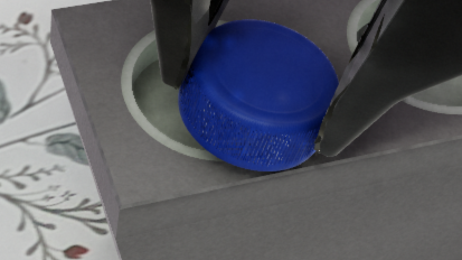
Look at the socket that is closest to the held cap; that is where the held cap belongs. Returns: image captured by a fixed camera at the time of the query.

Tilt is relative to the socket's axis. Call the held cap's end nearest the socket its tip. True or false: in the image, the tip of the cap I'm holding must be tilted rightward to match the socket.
True
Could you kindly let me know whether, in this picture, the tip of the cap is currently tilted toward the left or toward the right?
The tip is tilted toward the left.
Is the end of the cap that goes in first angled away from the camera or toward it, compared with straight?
toward
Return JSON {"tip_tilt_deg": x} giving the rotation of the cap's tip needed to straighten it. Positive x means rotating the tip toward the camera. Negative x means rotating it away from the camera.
{"tip_tilt_deg": -4}
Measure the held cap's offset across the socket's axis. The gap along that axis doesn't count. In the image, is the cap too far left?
No
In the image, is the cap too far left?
No
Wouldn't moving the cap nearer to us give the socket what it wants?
No
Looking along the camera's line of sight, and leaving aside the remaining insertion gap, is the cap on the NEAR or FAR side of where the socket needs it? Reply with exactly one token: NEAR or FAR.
NEAR
